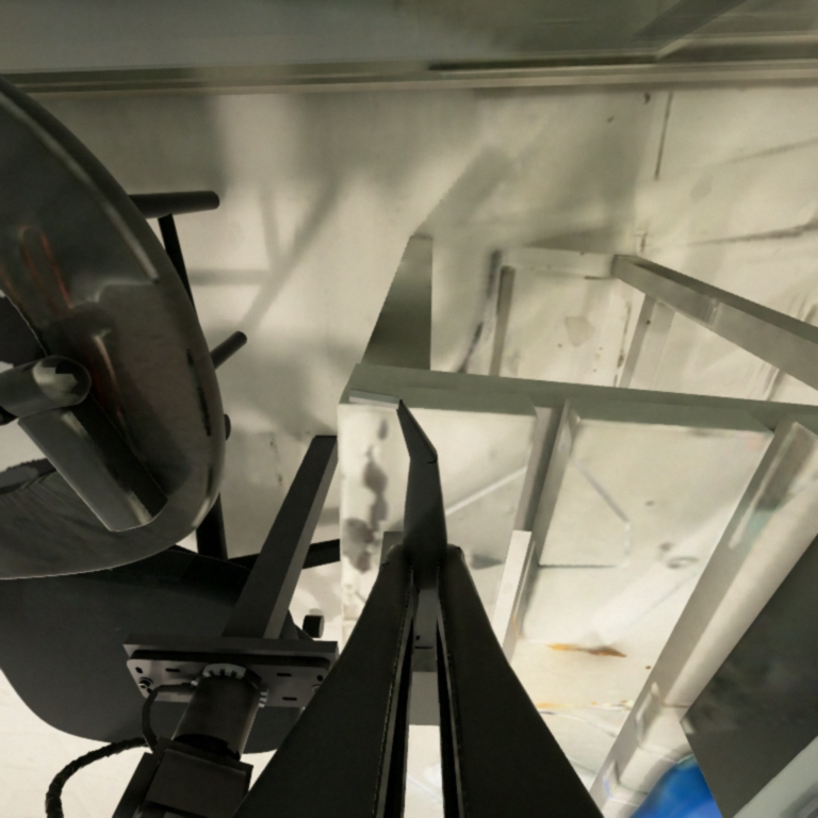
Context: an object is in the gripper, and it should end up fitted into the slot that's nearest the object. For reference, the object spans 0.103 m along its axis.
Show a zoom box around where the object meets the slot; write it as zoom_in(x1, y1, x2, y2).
zoom_in(340, 540, 490, 690)
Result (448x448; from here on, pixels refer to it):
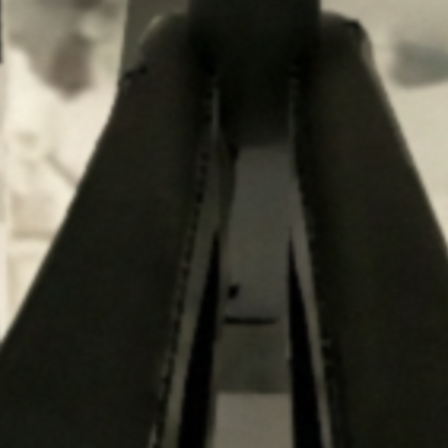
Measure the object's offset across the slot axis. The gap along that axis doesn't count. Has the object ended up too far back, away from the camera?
No
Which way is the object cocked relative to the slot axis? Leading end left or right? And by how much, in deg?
right, 1°
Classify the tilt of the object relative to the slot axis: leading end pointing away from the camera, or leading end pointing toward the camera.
away
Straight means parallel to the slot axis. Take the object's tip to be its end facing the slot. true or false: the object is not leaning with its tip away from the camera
false
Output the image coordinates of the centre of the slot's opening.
[234, 308]
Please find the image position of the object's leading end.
[257, 308]
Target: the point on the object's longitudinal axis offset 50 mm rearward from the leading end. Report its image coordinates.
[251, 81]
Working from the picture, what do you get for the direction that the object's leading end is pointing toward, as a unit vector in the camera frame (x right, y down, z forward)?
[0.04, 0.71, 0.70]
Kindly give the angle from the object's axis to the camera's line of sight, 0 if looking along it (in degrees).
17°
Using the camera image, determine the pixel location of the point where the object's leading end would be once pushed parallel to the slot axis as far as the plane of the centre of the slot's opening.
[257, 325]
